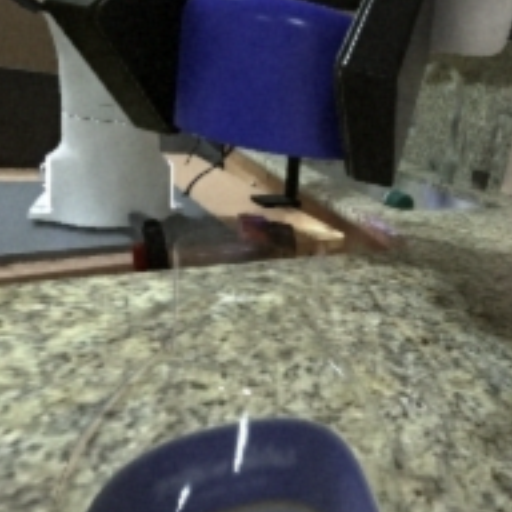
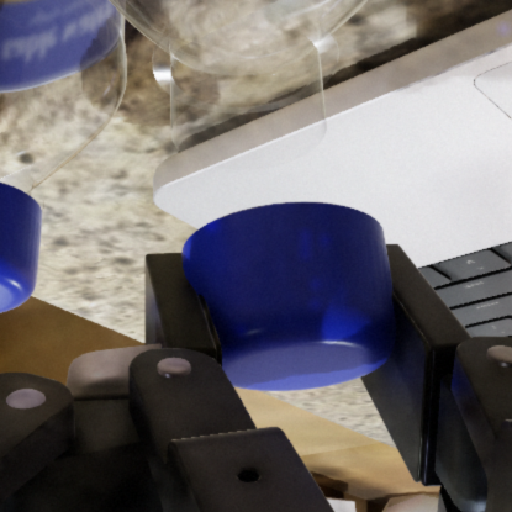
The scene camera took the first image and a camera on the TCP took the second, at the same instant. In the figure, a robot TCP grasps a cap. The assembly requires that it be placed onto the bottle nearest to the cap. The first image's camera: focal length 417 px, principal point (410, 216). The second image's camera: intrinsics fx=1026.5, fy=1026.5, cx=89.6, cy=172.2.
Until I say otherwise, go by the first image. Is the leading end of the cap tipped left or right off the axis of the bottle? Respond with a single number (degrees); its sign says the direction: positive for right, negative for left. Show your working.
Leading end at (281, 140)
20 mm back along its center line: (296, 12)
If it were straight, that would be at (289, 11)
The difference has a component of 6.6 px right
At about 6.78 px/mm, that's 6.6 / 6.78 = 1.0 mm
Its tail end leans asin(1.0 / 20) = 3° that way, so its leading end points left
Final answer: -3
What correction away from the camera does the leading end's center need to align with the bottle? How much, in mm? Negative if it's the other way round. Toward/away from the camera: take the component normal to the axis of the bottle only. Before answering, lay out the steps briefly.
The first image: leading end at (281, 140), bottle at (253, 244)
The second image: leading end at (281, 244), bottle at (248, 132)
Let g be the gap along the axis, d the offset away from the first image's camera, and s the offset to the right in the first image
s ≈ 3.5 mm
In the first image it looks 17.6 mm out along the axis: 0.94 g + 0.33 d - 0.01 s = 17.6
In the second image it looks 17.8 mm out along the axis: 0.86 g - 0.49 d - 0.14 s = 17.8
Solving: g = 19.7 mm, d = -2.7 mm
Final answer: 2.7
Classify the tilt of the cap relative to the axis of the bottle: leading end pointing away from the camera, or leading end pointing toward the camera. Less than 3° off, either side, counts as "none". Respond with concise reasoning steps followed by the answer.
If it were straight, the cap would be seen about 84° from end-on
It's seen about 82° from end-on
Its tail end leans 84 - 82 = 2° toward the camera, so its leading end points away from the camera
Final answer: none
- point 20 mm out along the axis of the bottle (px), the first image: (259, 134)
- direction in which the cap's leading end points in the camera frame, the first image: [-0.19, 0.95, 0.25]
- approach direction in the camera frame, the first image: [-0.14, 0.96, 0.24]
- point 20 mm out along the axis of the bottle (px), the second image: (254, 242)
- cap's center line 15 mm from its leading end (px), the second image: (292, 336)
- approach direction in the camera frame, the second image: [0.03, -0.88, 0.48]
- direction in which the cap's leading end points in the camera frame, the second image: [-0.03, -0.88, 0.47]
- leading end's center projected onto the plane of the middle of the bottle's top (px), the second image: (274, 137)
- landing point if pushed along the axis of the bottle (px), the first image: (274, 250)
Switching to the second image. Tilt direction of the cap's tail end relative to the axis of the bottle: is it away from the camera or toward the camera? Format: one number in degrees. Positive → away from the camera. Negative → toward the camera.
1
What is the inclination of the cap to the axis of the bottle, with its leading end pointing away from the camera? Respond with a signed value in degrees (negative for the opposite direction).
-1
